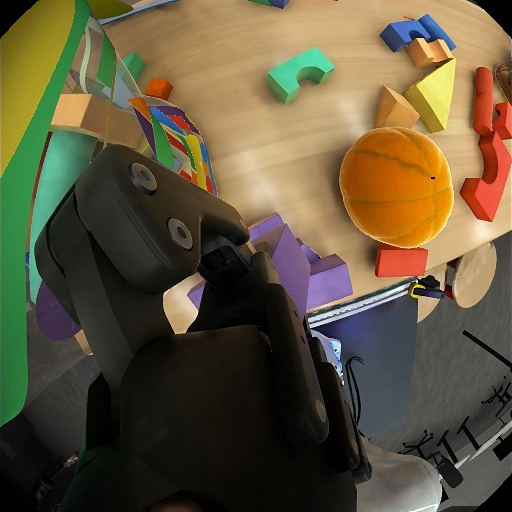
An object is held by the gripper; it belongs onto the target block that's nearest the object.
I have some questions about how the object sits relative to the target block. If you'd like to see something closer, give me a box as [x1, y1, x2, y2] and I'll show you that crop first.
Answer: [170, 170, 340, 340]
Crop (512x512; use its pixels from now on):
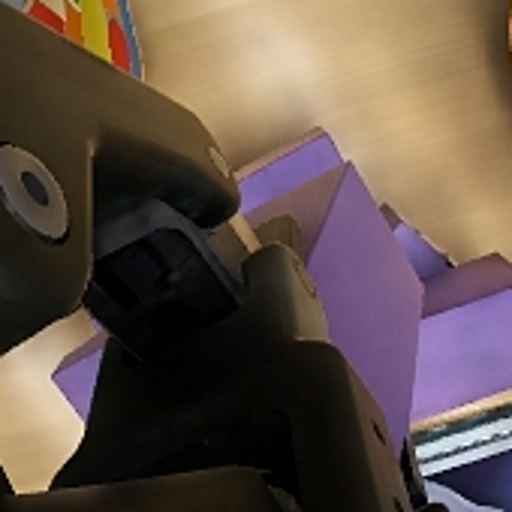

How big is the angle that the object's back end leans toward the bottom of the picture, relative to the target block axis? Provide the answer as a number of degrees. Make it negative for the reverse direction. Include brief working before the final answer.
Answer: Leading end at (257, 285)
10 mm back along its center line: (246, 304)
If it were straight, that would be at (257, 297)
The difference has a component of 7.8 px toward the bottom of the picture
At about 3.97 px/mm, that's 7.8 / 3.97 = 2.0 mm
Its back end leans asin(2.0 / 10) = 12° that way, so its leading end points toward the top of the picture
=> +12

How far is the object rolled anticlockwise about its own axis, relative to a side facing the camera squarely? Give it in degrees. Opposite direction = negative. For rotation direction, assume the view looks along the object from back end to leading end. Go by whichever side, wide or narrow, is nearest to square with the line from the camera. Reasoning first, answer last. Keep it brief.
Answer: Across its leading end, its midline runs from (218, 225) to (294, 341)
Square to the camera, that would run from (194, 251) to (320, 319)
So it's rolled about 33° clockwise
=> -33

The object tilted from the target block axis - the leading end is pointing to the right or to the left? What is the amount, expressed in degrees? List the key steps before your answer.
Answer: Leading end at (257, 285)
10 mm back along its center line: (246, 304)
If it were straight, that would be at (257, 297)
The difference has a component of 10.1 px to the left
At about 4.19 px/mm, that's 10.1 / 4.19 = 2.4 mm
Its back end leans asin(2.4 / 10) = 14° that way, so its leading end points to the right
=> 14 degrees right

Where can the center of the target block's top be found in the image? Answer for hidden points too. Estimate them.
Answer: (261, 226)

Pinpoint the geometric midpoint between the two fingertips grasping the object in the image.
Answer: (299, 330)

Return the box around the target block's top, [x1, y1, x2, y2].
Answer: [146, 130, 377, 317]

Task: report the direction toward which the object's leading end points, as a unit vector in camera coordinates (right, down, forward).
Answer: [0.25, -0.43, 0.87]

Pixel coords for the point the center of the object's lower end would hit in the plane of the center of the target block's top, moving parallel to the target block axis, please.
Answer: (260, 219)
